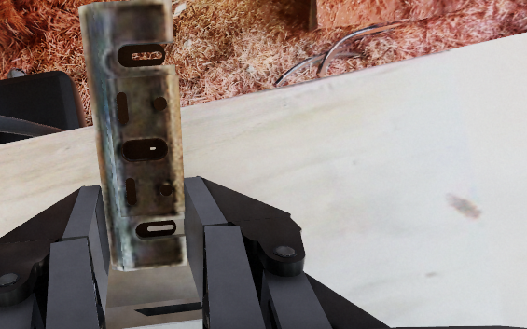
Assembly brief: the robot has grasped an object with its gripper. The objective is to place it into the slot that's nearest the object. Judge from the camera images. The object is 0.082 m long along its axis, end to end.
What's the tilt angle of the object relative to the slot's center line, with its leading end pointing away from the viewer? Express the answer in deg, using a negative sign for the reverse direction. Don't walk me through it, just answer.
-1.4
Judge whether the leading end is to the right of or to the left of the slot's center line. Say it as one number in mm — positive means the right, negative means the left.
-7.2
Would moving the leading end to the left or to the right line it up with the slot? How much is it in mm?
7.2 mm right
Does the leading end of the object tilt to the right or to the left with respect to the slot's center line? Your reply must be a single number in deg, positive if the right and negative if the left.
-0.6
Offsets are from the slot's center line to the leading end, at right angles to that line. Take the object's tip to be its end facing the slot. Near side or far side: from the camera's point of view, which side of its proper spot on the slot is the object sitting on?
Far side
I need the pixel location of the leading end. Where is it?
[149, 267]
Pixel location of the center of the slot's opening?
[173, 308]
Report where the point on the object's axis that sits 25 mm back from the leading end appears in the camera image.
[143, 198]
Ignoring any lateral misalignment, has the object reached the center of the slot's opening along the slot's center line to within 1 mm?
No
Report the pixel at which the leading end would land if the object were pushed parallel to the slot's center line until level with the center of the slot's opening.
[153, 307]
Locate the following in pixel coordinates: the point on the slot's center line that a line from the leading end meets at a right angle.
[170, 267]
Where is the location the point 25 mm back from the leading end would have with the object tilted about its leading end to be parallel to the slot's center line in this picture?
[142, 198]
